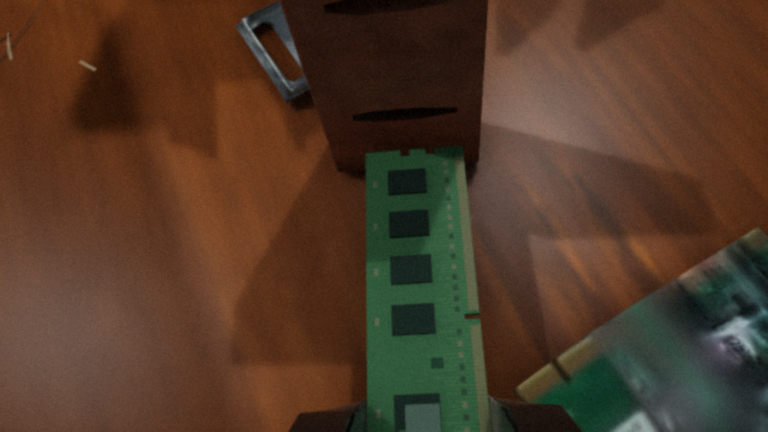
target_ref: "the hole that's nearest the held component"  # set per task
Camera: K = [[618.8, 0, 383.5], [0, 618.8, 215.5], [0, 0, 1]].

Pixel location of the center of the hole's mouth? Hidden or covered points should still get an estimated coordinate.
(404, 114)

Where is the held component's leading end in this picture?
(414, 150)

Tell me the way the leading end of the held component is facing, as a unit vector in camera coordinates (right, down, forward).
[-0.01, -0.87, 0.49]

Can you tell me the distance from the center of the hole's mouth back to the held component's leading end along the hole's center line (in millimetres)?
12.1 mm

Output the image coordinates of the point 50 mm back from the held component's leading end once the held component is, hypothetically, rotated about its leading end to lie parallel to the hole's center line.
(421, 305)

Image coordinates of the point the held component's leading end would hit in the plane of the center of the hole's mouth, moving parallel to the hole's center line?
(412, 117)

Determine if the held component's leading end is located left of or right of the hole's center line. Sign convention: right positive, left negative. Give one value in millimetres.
+2.5

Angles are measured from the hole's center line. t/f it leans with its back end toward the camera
true

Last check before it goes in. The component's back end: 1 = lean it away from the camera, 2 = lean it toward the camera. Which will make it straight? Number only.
1

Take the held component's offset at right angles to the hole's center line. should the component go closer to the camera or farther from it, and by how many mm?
closer to the camera, 2.1 mm

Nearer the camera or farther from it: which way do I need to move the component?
Nearer the camera.
